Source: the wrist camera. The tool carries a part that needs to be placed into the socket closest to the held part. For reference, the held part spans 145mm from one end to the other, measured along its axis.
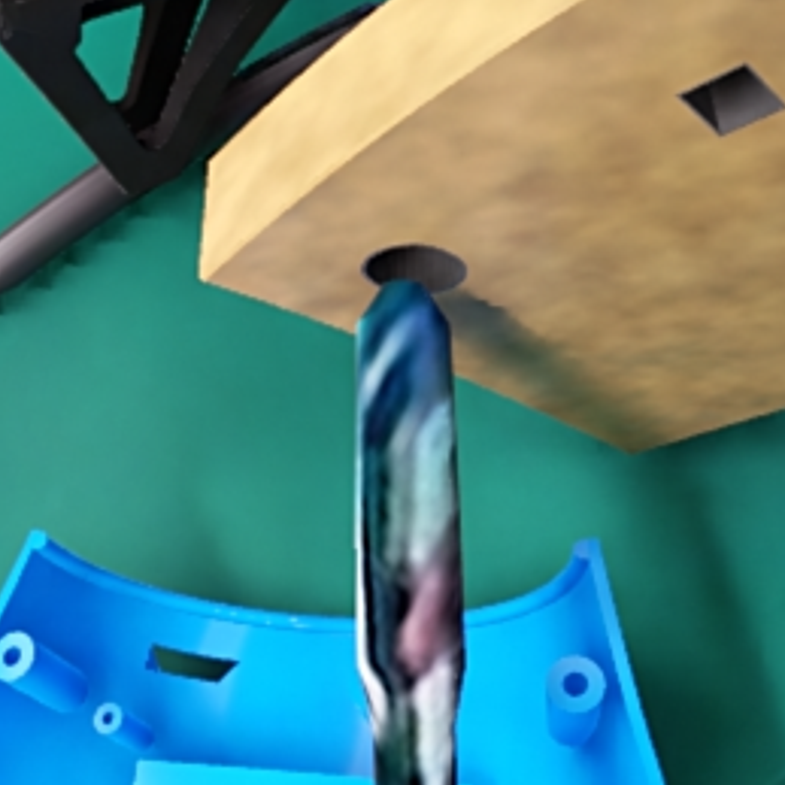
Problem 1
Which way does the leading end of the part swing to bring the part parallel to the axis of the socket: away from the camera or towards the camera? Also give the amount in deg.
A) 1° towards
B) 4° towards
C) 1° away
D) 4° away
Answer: D
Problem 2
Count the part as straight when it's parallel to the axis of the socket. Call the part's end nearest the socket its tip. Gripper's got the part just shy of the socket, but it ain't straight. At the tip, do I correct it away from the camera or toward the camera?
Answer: Away
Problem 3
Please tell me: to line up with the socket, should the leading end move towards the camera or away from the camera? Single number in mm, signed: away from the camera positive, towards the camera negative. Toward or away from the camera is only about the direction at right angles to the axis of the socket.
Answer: 0
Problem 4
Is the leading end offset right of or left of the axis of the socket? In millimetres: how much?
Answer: 1 mm left
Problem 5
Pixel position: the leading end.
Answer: (403, 288)
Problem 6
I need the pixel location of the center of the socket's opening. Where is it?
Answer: (414, 270)
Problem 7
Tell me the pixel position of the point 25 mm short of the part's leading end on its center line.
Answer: (407, 461)
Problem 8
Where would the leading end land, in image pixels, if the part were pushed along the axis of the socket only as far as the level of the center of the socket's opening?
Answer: (403, 269)
